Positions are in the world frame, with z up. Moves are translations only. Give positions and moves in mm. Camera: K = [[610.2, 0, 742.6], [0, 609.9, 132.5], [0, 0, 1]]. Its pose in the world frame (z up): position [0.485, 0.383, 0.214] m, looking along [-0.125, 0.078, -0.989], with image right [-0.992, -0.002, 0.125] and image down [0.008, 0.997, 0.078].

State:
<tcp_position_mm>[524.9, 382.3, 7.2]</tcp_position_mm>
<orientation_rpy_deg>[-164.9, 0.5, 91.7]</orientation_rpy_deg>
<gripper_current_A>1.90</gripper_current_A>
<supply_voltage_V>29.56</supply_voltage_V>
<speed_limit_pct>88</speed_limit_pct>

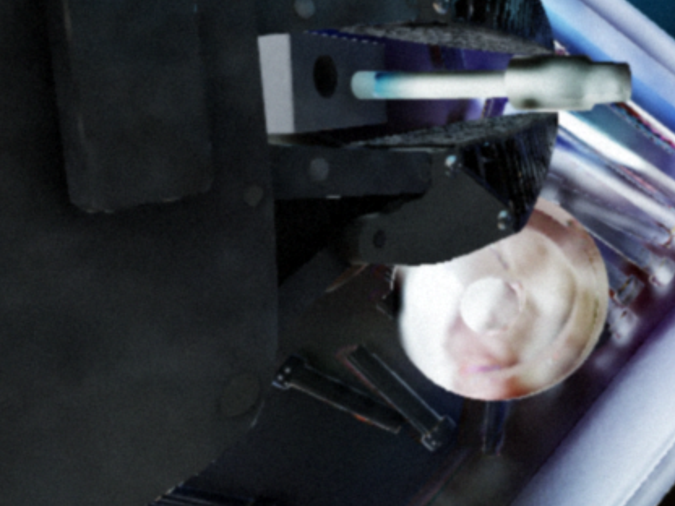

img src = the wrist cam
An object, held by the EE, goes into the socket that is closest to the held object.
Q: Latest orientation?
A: [-164.9, 0.5, 91.7]

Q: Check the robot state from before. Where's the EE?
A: [524.9, 382.3, 7.2]

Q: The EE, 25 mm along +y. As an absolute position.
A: [524.9, 407.3, 7.2]
